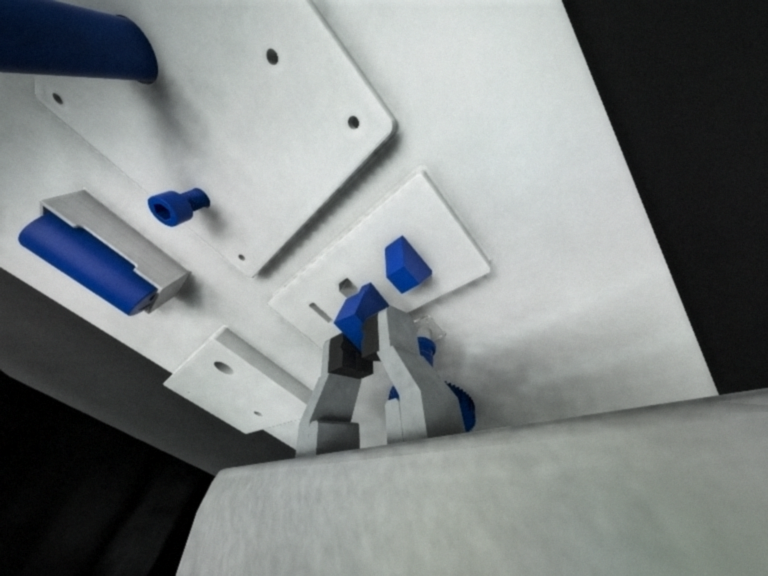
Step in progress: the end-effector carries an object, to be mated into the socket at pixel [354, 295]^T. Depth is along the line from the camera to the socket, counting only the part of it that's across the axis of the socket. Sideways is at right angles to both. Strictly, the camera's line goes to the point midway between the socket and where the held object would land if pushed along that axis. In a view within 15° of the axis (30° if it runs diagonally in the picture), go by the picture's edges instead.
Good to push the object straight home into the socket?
Not yet. Move the object 9.7 mm to the left and 5.1 mm further from the camera. Then guide it straight in.
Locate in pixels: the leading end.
[374, 297]
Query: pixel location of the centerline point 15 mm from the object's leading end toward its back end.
[366, 317]
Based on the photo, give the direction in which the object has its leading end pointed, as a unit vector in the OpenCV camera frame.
[0.21, -0.59, 0.78]
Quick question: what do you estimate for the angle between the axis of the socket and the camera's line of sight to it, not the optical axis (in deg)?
43
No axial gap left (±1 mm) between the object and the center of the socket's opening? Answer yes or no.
Yes
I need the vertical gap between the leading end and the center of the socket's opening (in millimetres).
0.4
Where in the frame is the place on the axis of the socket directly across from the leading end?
[353, 295]
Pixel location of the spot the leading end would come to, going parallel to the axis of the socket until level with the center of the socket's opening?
[374, 296]
